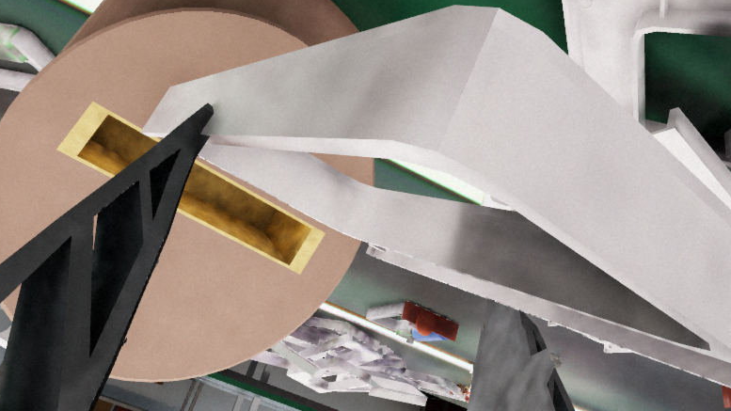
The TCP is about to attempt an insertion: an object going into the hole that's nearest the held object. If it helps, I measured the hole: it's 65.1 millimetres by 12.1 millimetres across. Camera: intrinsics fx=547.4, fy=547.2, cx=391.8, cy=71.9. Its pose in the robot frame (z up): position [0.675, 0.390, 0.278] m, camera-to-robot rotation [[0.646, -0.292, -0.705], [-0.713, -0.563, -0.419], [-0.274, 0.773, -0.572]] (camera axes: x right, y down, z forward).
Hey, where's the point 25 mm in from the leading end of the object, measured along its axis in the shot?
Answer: [332, 190]

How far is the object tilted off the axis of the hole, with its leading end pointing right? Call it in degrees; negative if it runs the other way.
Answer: -7

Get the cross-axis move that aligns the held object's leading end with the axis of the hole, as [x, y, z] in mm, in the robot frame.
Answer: [-6.8, 3.4, 14.1]

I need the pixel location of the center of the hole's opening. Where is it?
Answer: [206, 196]

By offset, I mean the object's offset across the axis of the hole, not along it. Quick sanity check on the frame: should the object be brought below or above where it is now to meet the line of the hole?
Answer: Below

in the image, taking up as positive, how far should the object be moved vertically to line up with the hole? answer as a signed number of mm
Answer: -10.5 mm

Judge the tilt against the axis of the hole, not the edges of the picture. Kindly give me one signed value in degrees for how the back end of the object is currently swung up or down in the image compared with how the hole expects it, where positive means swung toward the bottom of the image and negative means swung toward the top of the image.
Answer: -9°

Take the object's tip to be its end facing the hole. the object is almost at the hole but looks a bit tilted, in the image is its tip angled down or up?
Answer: its tip is angled down.

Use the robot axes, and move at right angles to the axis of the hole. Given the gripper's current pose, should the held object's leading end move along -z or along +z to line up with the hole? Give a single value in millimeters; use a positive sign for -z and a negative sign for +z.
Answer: -14.1

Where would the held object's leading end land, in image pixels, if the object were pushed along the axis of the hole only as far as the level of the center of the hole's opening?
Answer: [250, 153]

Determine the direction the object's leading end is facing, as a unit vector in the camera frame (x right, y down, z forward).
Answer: [-0.56, 0.09, 0.83]

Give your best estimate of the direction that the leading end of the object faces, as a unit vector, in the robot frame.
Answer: [-0.97, 0.00, -0.25]

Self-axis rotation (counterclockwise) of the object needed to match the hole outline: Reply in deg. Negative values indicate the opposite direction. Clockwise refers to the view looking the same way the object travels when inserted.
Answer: -1

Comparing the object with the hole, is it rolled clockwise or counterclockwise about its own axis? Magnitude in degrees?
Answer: counterclockwise, 1°

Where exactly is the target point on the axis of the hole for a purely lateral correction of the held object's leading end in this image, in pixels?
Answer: [229, 233]

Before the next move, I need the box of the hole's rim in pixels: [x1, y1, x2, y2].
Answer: [76, 114, 312, 265]

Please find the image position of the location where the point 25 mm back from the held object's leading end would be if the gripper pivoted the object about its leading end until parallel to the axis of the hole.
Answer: [319, 212]

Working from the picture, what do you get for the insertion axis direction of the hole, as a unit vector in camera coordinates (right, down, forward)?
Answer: [-0.46, -0.07, 0.88]

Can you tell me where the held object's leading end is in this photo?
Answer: [281, 180]
